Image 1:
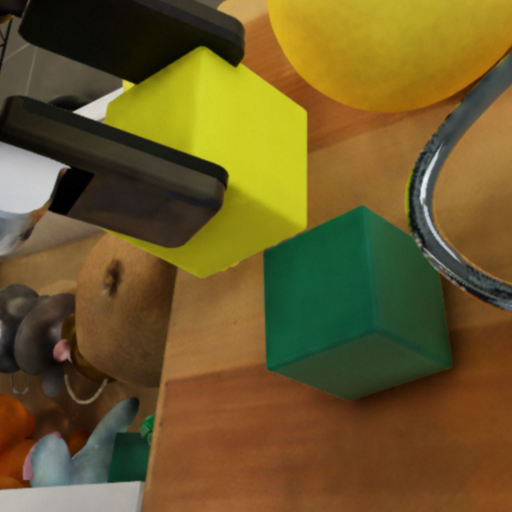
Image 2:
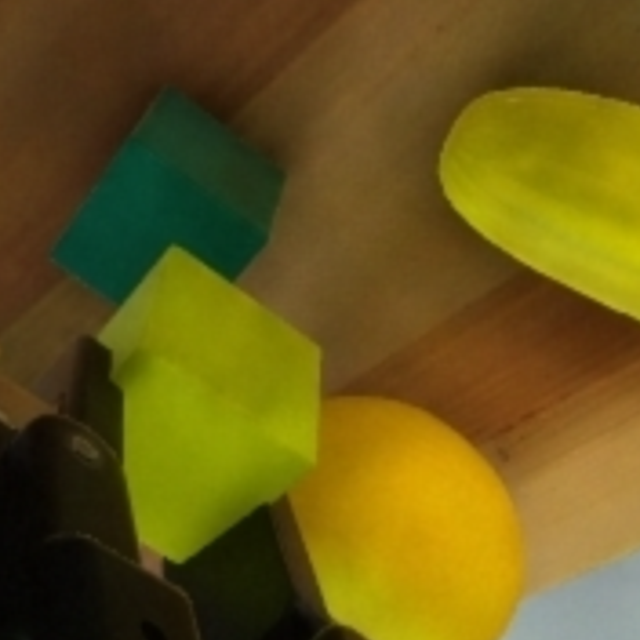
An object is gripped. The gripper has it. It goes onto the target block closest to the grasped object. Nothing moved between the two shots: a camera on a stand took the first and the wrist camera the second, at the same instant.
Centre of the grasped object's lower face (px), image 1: (256,195)
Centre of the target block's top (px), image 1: (313,286)
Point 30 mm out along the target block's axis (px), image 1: (212,234)
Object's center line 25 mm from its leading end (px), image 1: (161,139)
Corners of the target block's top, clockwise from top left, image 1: (260,249), (363,201), (376,329), (263,371)
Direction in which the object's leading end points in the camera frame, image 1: [0.66, 0.41, 0.62]
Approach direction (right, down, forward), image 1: [0.63, 0.38, 0.67]
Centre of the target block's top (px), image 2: (154,250)
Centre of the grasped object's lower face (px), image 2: (195,354)
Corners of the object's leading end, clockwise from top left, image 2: (174,239), (324,346), (214,452), (75,362)
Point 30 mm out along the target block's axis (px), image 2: (107,342)
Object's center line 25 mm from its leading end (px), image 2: (172,452)
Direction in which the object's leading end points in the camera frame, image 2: [0.15, -0.58, 0.80]
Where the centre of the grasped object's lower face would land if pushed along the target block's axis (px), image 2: (215,299)
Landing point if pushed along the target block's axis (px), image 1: (312,228)

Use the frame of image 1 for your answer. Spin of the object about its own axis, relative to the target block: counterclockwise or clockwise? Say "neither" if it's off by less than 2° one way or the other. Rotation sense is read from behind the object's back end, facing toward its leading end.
neither

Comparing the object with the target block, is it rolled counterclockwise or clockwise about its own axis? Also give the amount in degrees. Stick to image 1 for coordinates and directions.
Clockwise, 1.2°

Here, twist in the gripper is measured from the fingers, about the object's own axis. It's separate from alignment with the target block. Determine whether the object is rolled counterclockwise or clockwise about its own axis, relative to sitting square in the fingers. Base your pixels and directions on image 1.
Counterclockwise

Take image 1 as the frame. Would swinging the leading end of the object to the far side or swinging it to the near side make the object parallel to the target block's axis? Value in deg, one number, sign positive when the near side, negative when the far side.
-3.8

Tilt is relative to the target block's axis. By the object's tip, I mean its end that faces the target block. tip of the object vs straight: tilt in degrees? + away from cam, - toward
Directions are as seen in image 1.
-3.8°

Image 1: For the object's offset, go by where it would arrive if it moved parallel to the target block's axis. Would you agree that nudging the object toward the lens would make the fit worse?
No

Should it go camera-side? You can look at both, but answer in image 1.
Yes.

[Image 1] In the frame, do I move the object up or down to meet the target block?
down

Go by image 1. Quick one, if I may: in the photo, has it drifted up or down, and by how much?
Up, 11 mm

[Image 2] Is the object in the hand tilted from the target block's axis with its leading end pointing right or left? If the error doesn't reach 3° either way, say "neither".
Left

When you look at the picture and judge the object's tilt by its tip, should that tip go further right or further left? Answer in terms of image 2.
The tip should go further right.

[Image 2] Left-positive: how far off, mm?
-13 mm

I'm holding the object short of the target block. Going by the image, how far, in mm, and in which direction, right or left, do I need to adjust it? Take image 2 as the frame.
13 mm, left
